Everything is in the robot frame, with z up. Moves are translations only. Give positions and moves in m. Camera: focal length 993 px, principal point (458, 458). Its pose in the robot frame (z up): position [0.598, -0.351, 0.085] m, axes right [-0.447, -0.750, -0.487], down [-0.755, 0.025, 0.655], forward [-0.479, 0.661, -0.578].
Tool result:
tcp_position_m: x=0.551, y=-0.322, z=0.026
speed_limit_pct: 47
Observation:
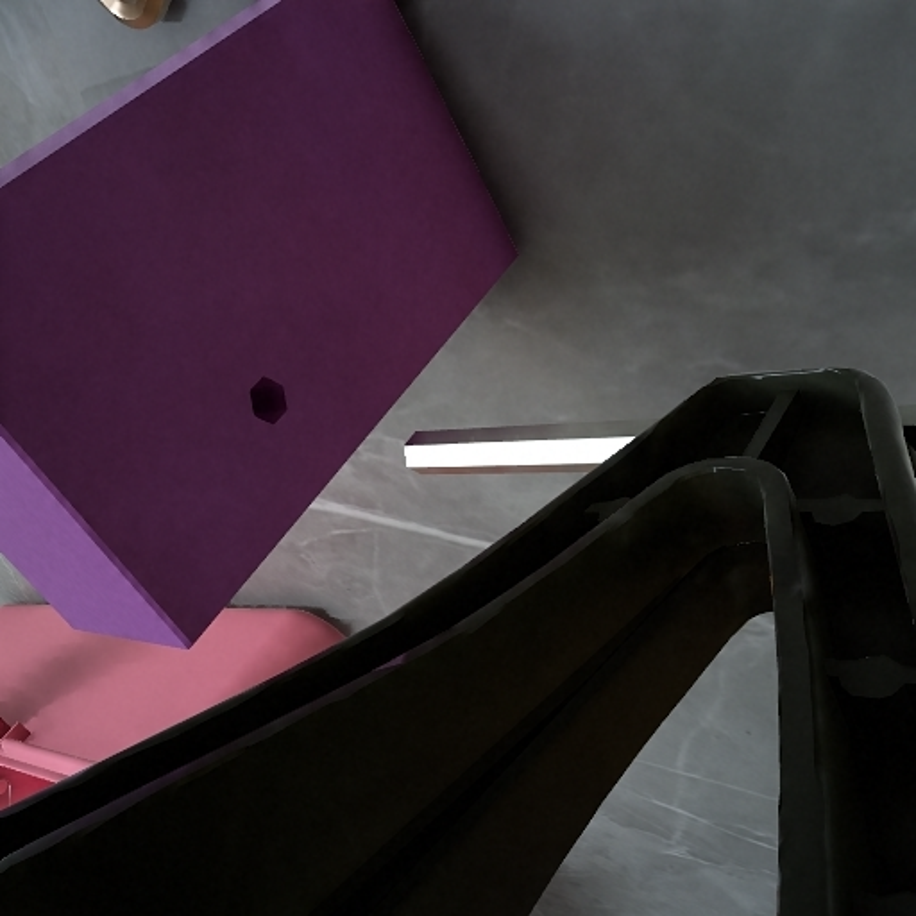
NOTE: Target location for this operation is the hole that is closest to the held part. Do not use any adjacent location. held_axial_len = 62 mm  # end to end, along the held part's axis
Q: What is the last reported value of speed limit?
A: 47%

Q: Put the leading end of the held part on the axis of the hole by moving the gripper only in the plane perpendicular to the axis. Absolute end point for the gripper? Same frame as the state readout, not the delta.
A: x=0.554, y=-0.322, z=0.019

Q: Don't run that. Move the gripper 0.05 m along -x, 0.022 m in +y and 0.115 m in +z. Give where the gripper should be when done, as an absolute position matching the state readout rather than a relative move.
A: x=0.501, y=-0.300, z=0.141
